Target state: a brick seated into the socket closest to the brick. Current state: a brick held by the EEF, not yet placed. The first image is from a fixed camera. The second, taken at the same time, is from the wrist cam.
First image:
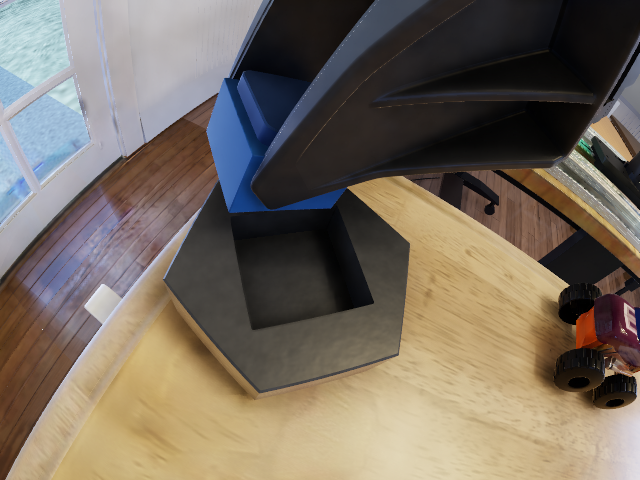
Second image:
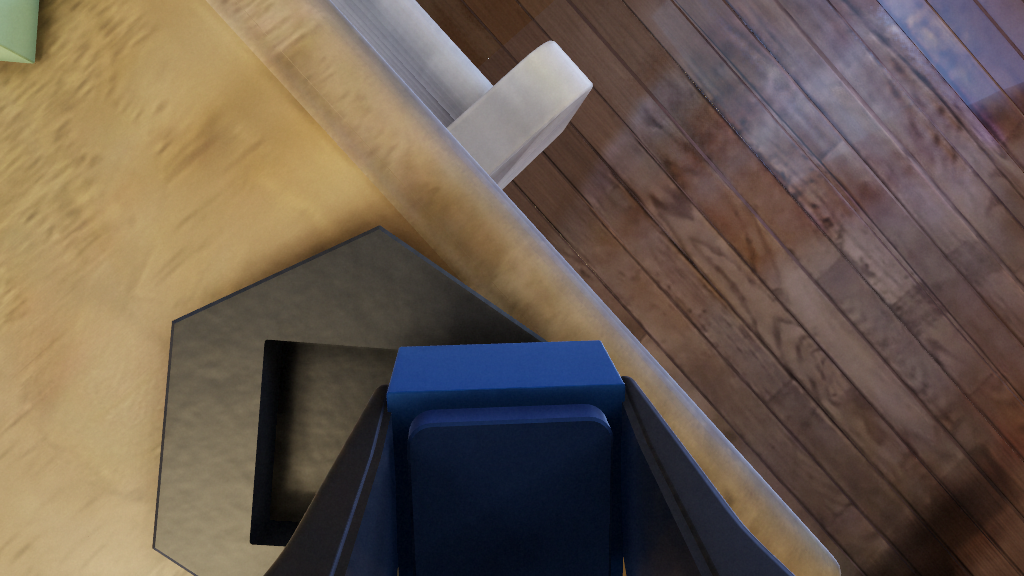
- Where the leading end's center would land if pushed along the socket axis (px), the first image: (262, 197)
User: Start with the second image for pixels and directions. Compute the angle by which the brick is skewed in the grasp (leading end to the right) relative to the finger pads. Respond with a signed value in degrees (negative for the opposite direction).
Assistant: -1.1
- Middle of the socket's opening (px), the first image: (300, 259)
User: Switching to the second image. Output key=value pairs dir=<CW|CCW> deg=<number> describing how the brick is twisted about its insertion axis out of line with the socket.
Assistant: dir=CCW deg=6.5
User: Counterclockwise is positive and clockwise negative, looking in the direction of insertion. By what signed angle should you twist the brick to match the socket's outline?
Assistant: -6.5°
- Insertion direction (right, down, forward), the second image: [-0.07, 0.00, 1.00]
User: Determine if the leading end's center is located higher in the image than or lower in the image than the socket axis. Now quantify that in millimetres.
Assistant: Higher, 4.5 mm
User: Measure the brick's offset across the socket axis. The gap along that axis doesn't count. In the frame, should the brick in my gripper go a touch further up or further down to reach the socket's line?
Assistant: down
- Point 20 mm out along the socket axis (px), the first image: (315, 220)
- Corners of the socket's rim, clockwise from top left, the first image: (229, 215), (337, 205), (375, 304), (251, 330)
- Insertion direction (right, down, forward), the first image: [-0.24, 0.53, 0.82]
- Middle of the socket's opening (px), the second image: (360, 448)
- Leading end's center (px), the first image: (267, 168)
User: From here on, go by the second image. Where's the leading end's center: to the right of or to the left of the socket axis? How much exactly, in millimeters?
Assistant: Right, 24.8 mm
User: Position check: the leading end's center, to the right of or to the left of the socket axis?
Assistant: Right
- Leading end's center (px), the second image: (503, 436)
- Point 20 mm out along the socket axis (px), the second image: (343, 475)
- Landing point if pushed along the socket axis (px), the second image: (499, 422)
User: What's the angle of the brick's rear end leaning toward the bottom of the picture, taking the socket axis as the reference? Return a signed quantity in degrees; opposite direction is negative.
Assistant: 14.4
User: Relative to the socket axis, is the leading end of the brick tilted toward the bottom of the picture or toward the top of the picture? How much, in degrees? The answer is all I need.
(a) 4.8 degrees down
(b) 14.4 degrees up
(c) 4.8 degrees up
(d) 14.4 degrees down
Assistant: b
